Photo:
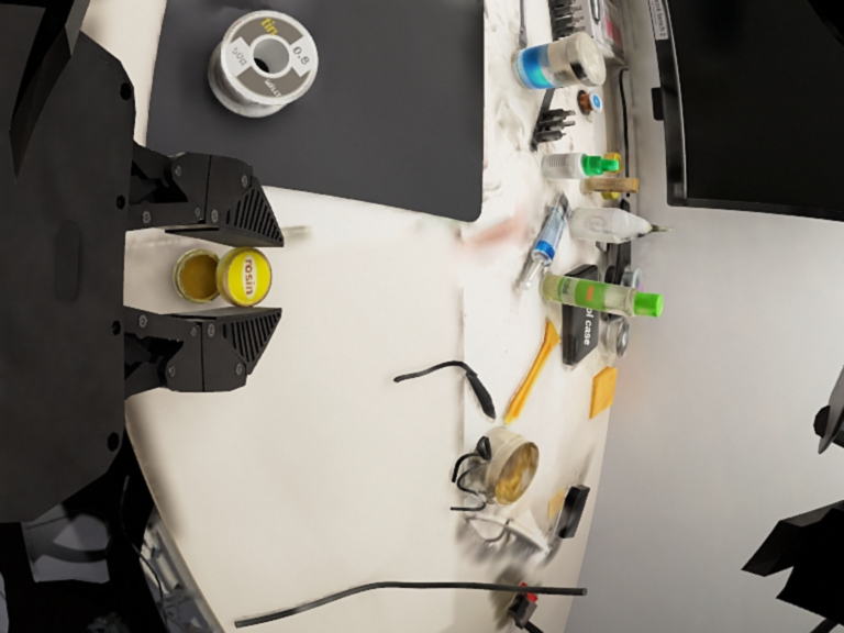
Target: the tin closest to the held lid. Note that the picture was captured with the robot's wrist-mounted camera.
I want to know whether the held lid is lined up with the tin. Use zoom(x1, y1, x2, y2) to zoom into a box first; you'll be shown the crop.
zoom(170, 180, 350, 360)
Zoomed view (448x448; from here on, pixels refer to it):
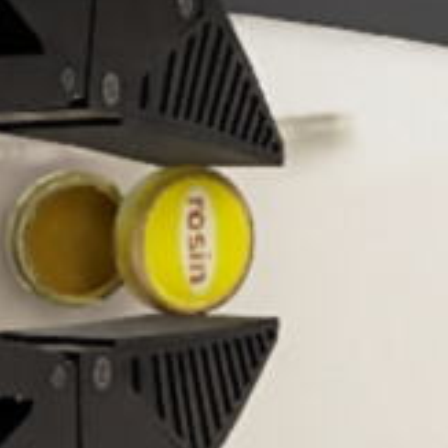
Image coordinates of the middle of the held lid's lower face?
x=176, y=240
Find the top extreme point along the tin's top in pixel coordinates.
x=78, y=179
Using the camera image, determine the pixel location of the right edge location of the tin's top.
x=141, y=236
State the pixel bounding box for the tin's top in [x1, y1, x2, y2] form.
[22, 179, 141, 304]
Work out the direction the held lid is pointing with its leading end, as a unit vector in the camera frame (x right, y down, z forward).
[-0.83, -0.07, 0.56]
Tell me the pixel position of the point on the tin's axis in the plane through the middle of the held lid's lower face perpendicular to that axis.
x=102, y=249
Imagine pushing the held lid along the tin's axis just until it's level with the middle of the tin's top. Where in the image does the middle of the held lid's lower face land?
x=150, y=233
